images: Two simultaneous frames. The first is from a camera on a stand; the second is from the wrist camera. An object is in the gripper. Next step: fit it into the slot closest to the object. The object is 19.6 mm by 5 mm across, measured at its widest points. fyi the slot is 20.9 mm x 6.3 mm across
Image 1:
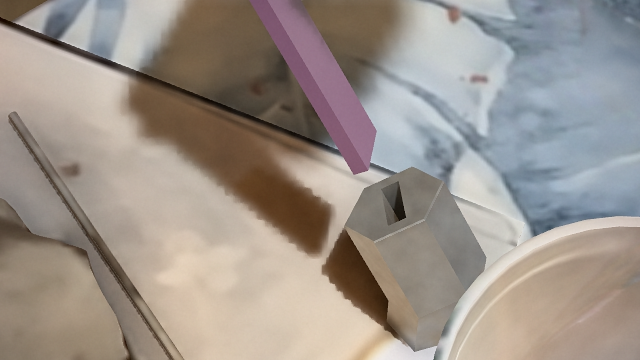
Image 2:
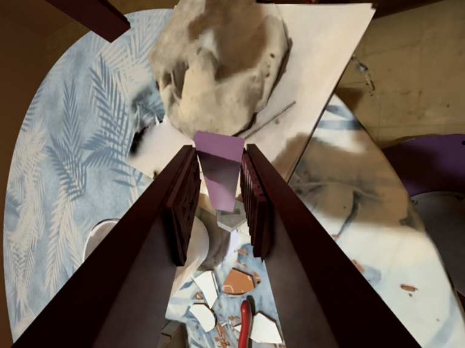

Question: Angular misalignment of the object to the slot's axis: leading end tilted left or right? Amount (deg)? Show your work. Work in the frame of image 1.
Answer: Leading end at (365, 152)
50 mm back along its center line: (291, 27)
If it were straight, that would be at (292, 27)
The difference has a component of 1.1 px left
At about 3.4 px/mm, that's 1.1 / 3.4 = 0.3 mm
Its tail end leans asin(0.3 / 50) = 0° that way
Answer: 0 degrees
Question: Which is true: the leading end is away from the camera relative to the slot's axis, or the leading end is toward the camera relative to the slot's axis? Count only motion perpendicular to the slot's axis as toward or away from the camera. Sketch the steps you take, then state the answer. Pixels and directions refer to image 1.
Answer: Image 1: leading end at (365, 152), slot at (393, 203)
Image 2: leading end at (223, 207), slot at (230, 211)
Let g be the gap along the axis, d the offset away from image 1's camera, and s the offset to the right in image 1
s ≈ 0.4 mm
In image 1 it looks 17.7 mm out along the axis: 0.84 g + 0.55 d = 17.7
In image 2 it looks -7.4 mm across the axis (right is positive): 0.94 d + 0.35 s = -7.4
Solving: g = 26.3 mm, d = -8.0 mm
Answer: Toward
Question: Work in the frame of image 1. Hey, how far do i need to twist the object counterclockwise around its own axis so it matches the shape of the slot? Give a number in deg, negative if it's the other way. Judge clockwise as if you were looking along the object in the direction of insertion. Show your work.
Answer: Across its leading end, its midline runs from (358, 154) to (372, 150)
Matched to the slot, that would run from (358, 156) to (372, 149)
So it's rolled about 15° clockwise
Answer: 15
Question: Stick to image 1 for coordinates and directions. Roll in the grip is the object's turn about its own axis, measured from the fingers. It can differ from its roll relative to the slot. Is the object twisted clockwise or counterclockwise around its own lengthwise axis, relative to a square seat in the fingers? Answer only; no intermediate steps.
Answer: Clockwise
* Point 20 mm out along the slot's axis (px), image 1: (366, 156)
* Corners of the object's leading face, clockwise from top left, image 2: (213, 203), (233, 207), (232, 212), (212, 208)
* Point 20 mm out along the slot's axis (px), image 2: (231, 207)
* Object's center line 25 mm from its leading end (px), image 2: (222, 199)
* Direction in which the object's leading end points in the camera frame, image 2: [-0.04, 0.45, 0.89]
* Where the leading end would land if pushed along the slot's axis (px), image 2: (223, 214)
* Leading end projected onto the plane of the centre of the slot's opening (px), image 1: (401, 214)
